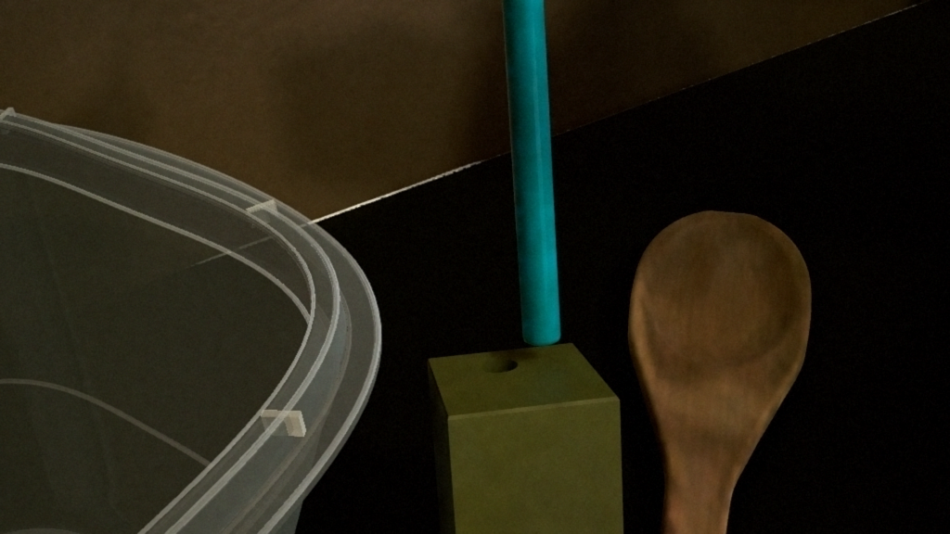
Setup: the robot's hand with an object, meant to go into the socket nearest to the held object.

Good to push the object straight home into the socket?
Not yet. Shift the object 8.7 mm left and 2.3 mm to the near side. Then slide it straight in.
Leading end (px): (542, 341)
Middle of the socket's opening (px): (497, 365)
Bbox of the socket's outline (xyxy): [476, 358, 518, 372]
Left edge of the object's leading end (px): (523, 342)
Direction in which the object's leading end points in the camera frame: [0.07, 0.96, 0.26]
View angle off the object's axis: 70°

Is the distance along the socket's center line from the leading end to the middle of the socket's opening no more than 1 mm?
No
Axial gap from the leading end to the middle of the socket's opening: 3.6 mm
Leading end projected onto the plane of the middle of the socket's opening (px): (542, 359)
